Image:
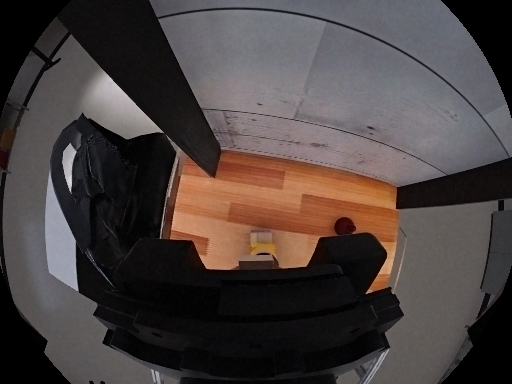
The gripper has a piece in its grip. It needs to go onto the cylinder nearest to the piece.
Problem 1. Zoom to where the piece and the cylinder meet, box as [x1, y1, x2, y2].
[200, 210, 300, 310]
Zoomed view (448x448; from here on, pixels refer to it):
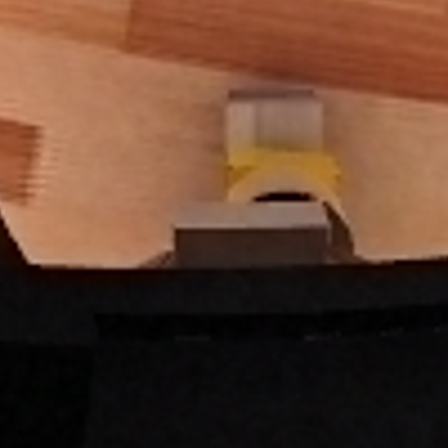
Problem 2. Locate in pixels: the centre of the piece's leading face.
(250, 266)
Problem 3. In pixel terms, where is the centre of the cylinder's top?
(285, 258)
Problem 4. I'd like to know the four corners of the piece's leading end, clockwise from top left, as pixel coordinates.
(176, 202), (322, 199), (321, 324), (181, 326)
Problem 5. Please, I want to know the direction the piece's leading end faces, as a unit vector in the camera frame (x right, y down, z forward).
[-0.02, 0.00, 1.00]
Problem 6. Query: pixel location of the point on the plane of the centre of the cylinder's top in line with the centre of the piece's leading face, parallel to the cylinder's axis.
(250, 260)
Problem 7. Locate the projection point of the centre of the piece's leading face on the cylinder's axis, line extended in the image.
(285, 263)
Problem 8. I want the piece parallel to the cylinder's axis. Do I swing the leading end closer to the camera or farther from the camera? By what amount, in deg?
7 deg farther
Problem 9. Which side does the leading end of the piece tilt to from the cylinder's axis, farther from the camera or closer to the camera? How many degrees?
7 deg closer
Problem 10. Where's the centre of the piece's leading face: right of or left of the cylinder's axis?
Left
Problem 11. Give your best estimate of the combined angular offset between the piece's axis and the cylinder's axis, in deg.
7
